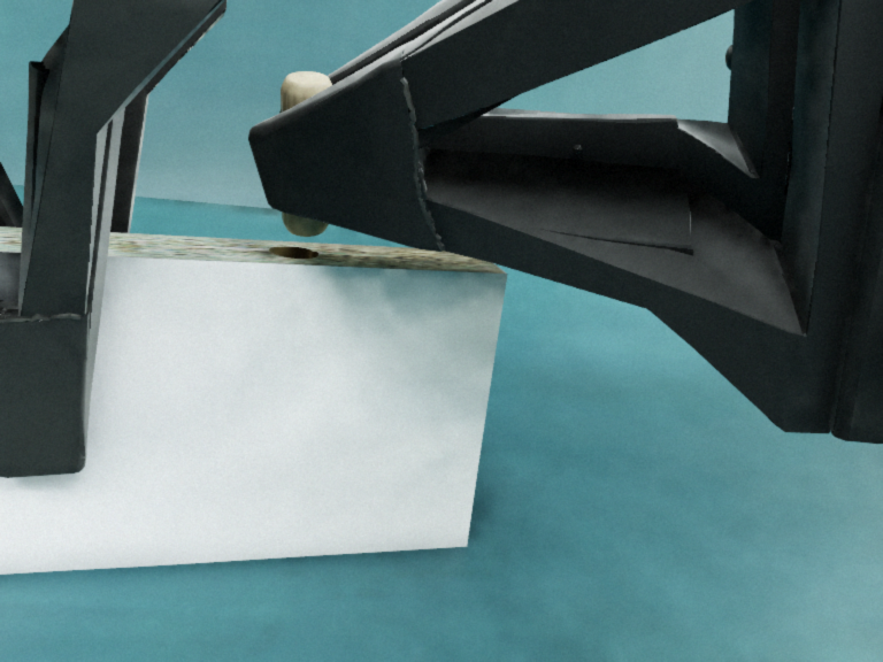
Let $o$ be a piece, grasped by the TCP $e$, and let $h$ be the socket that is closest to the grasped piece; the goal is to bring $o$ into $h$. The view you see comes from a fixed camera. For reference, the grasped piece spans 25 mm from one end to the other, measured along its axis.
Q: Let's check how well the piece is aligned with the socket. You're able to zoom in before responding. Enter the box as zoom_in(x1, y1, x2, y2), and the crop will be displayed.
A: zoom_in(130, 0, 460, 330)
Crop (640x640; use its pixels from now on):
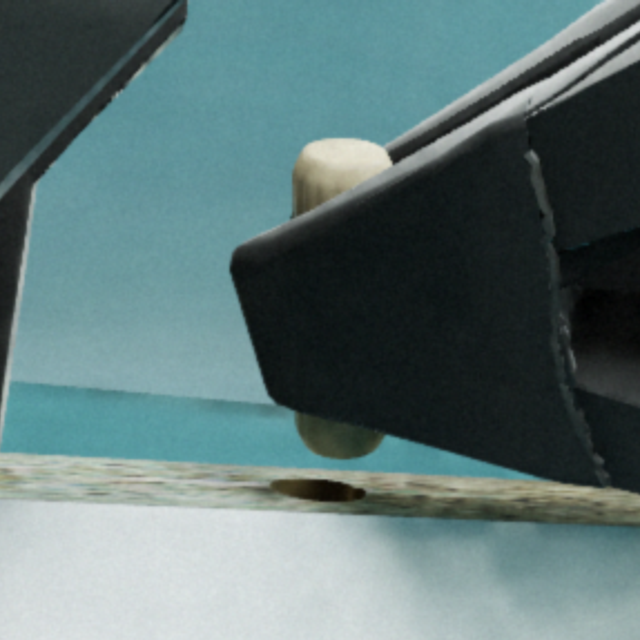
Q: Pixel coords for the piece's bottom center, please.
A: [342, 444]
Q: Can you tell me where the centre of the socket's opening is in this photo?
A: [317, 489]
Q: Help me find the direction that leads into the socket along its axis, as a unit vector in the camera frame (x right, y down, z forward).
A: [-0.11, 0.94, 0.32]
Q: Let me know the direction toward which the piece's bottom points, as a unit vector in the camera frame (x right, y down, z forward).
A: [-0.11, 0.82, 0.56]
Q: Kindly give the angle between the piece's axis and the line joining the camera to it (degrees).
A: 62°
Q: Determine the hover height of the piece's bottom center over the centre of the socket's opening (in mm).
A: 4 mm
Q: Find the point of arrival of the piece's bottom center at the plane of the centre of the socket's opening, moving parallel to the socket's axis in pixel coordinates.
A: [339, 493]
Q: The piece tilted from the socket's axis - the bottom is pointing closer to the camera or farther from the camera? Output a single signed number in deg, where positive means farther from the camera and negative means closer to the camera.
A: 16
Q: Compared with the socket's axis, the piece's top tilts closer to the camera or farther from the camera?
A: Closer
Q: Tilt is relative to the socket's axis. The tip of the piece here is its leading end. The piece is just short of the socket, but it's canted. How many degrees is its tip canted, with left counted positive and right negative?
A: -3°
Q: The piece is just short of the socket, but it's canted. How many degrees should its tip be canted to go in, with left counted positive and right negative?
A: +3°
